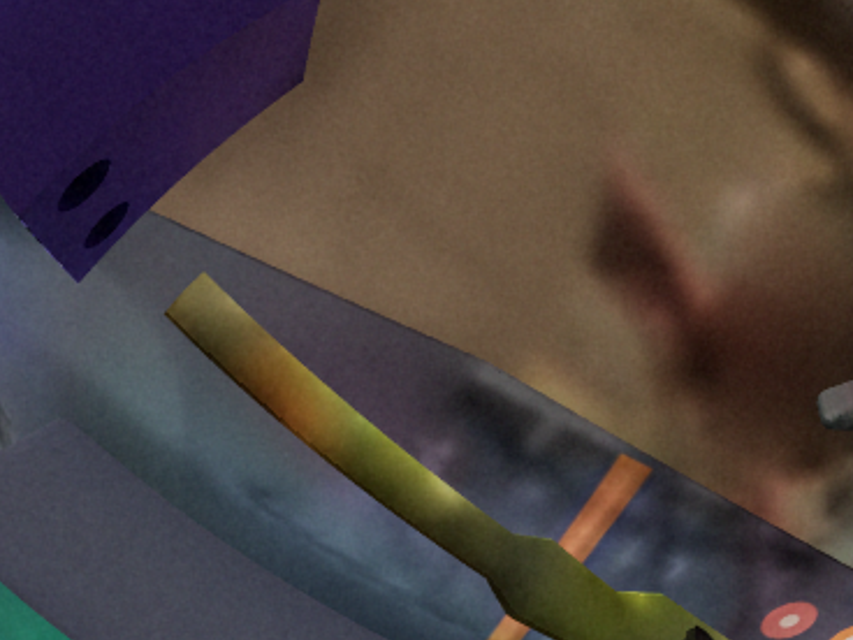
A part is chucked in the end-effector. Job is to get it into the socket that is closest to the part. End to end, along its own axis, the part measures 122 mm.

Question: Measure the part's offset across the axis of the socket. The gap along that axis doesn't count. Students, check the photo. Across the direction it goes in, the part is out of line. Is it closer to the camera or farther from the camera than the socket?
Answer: Closer
